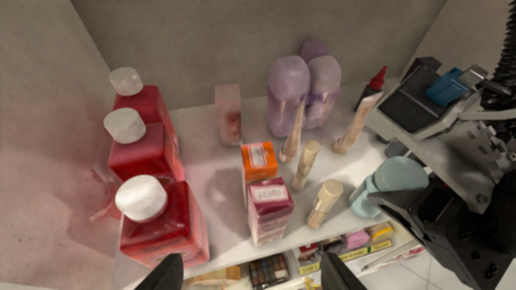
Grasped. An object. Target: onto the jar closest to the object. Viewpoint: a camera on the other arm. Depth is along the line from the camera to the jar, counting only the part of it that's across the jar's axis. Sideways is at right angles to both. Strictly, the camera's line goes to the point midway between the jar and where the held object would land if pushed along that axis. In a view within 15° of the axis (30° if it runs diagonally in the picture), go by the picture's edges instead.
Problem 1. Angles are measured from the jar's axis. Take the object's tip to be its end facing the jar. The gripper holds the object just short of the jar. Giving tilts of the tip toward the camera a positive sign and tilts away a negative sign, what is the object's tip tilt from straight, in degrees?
-14°
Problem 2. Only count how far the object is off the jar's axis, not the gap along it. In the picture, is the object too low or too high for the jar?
It's too low in the picture.
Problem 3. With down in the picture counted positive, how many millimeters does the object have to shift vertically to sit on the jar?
-5.6 mm
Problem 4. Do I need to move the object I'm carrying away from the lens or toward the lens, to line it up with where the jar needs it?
I need to move it away from the lens.
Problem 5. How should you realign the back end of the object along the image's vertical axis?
Tilt it up
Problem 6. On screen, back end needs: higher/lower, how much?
Higher, 6°
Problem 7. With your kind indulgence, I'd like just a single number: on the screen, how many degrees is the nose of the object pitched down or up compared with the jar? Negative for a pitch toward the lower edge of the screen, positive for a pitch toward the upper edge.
+6°
